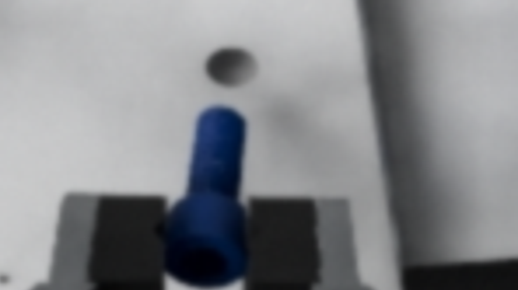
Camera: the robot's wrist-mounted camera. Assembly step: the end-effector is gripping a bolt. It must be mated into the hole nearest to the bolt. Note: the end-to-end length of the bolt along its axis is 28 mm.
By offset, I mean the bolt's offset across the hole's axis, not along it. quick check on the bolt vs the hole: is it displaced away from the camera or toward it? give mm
away from the camera, 2 mm
